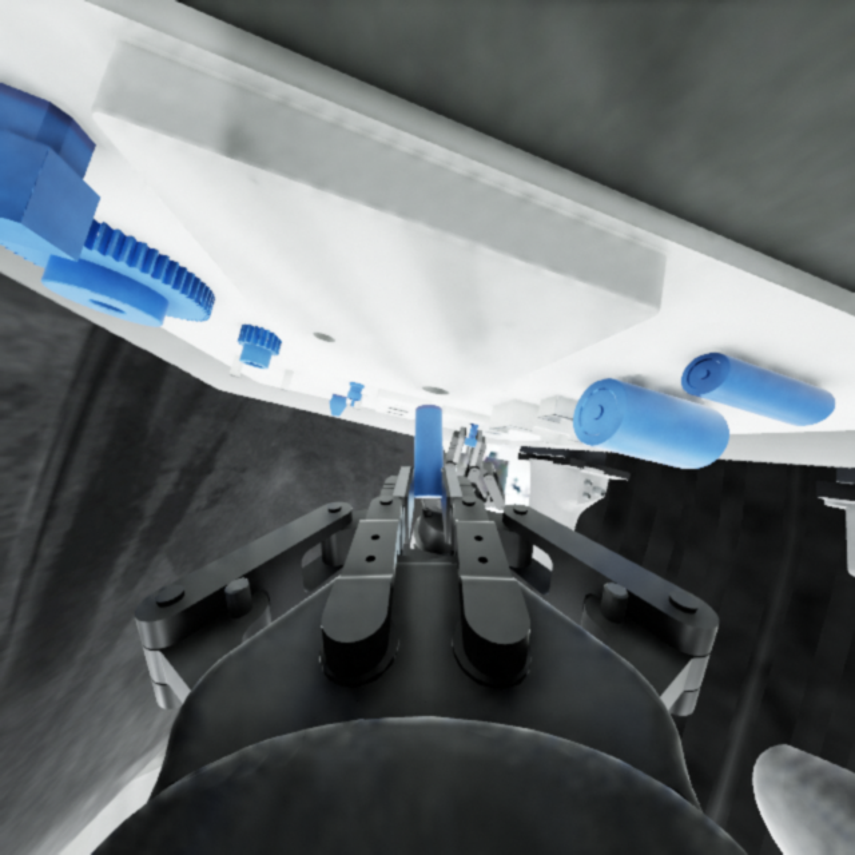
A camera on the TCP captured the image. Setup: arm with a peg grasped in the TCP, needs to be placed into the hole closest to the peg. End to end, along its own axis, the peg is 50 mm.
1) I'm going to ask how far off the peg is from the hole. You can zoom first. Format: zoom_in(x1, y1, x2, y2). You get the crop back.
zoom_in(310, 350, 490, 530)
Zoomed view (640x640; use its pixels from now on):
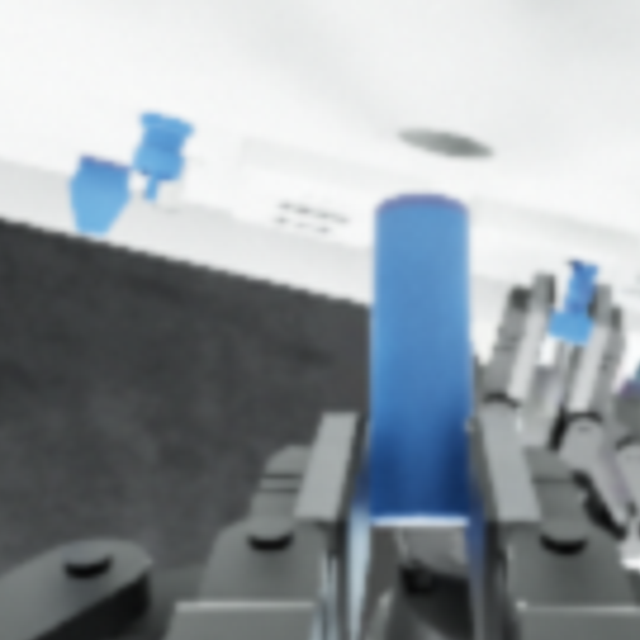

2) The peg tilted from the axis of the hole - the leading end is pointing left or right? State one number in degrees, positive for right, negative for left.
-11

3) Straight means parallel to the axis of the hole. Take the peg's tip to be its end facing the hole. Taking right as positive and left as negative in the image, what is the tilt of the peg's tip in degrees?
-11°

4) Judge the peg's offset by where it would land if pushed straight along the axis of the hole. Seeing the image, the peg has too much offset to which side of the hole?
The left

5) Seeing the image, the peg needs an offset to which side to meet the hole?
The right

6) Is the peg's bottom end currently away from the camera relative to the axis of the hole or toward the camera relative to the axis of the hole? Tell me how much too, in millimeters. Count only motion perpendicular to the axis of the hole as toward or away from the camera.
Can't tell exactly from this view: somewhere between 5.0 mm toward and 9.0 mm away. I'd look again from closer, or from another side.

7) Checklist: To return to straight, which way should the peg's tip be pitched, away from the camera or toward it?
The tip should be pitched 12° toward the camera.

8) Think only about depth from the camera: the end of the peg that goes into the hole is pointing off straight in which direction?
Away from the camera

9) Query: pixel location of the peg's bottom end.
[421, 209]

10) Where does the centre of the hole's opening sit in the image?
[446, 145]

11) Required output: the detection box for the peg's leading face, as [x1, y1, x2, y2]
[373, 191, 469, 226]

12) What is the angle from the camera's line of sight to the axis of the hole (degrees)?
77

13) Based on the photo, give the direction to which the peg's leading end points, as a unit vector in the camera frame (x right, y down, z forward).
[0.00, -0.95, 0.30]

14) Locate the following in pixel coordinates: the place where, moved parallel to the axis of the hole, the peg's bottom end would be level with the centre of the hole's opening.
[435, 139]
